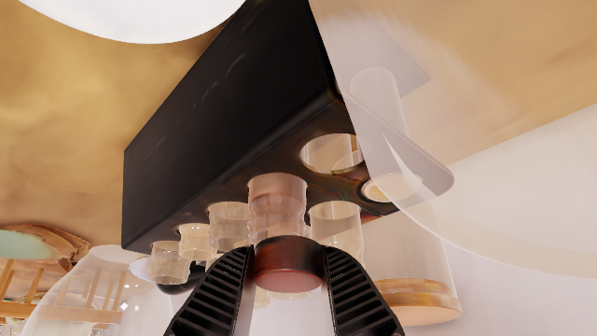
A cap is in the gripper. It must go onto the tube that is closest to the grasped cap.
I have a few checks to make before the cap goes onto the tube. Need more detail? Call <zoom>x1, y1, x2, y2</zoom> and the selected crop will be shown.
<zoom>210, 166, 380, 336</zoom>
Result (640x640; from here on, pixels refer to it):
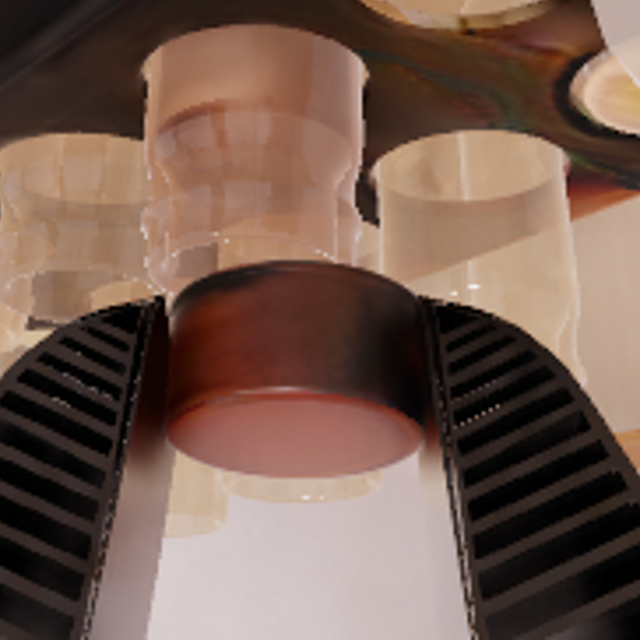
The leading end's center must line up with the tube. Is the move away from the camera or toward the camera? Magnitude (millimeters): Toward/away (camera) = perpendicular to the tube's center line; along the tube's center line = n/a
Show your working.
Leading end at [299, 316], tube at [251, 276]
Gap along the axis ≈ 5.7 mm
Pushed straight on, it lands at [299, 270]
Its miss has a component of 5.6 px toward the camera
Scale that way ≈ 2.92 px/mm
Offset = 5.6 / 2.92 = 1.9 mm
Answer: Away, 1.9 mm
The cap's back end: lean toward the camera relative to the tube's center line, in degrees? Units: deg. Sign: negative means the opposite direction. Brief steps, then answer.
If it were straight, the cap would be seen about 71° from end-on
It's seen about 66° from end-on
Its back end leans 71 - 66 = 5° toward the camera, so its leading end points away from the camera
Answer: 5
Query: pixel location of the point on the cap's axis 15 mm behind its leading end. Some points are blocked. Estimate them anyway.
[295, 441]
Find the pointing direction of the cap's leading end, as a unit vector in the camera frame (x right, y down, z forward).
[0.01, -0.79, 0.61]
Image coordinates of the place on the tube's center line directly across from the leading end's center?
[249, 321]
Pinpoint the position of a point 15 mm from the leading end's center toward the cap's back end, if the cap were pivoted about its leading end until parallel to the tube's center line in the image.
[298, 445]
